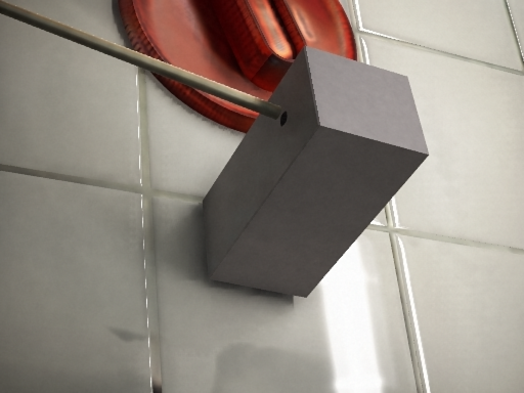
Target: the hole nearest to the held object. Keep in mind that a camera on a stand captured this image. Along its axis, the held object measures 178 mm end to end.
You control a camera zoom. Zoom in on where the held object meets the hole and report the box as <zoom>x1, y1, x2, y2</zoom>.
<zoom>200, 60, 320, 180</zoom>
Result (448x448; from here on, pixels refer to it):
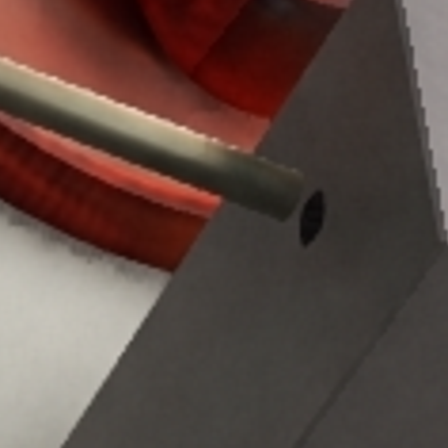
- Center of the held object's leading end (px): (291, 197)
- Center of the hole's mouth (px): (312, 218)
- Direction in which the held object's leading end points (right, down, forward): [0.89, 0.31, 0.34]
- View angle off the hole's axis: 67°
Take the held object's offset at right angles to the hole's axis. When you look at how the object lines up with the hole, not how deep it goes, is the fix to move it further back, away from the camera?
Yes
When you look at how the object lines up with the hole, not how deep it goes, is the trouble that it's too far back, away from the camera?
No
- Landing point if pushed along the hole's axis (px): (325, 206)
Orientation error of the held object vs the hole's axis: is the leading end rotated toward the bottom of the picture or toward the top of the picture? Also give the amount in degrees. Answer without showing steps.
6° down
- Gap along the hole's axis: 4 mm
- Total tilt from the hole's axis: 7°
